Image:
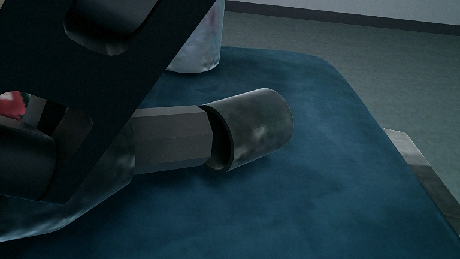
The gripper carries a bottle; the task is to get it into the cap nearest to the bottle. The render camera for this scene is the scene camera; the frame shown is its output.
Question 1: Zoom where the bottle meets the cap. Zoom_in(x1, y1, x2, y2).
zoom_in(60, 30, 270, 240)
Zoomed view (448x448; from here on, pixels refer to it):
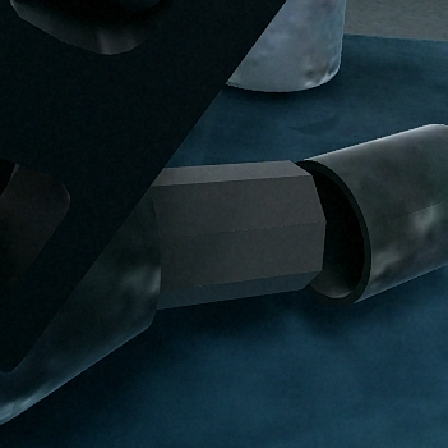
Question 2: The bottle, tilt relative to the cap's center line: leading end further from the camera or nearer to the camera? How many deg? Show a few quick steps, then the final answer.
If it were straight, the bottle would be seen about 56° from end-on
It's seen about 64° from end-on
Its rear end leans 64 - 56 = 8° further from the camera, so its leading end points nearer to the camera
So: nearer, 8°
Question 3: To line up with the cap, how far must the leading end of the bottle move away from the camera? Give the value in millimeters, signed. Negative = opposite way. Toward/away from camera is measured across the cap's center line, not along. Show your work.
Leading end at (296, 224), cap at (320, 234)
Gap along the axis ≈ 5.5 mm
Pushed straight in, it lands at (320, 216)
Its miss has a component of 6.1 px nearer to the camera
Scale that way ≈ 3.23 px/mm
Offset = 6.1 / 3.23 = 1.9 mm
So: 1.9
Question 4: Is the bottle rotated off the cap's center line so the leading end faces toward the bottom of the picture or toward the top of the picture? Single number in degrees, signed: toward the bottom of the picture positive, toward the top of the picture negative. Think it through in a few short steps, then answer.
Leading end at (296, 224)
20 mm back along its center line: (186, 236)
If it were straight, that would be at (198, 257)
The difference has a component of 24.4 px toward the top of the picture
At about 6.18 px/mm, that's 24.4 / 6.18 = 3.9 mm
Its rear end leans asin(3.9 / 20) = 11° that way, so its leading end points toward the bottom of the picture
So: 11
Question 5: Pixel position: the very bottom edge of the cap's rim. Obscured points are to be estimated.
(341, 297)
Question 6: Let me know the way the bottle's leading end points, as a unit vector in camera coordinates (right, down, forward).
[0.86, -0.08, 0.50]
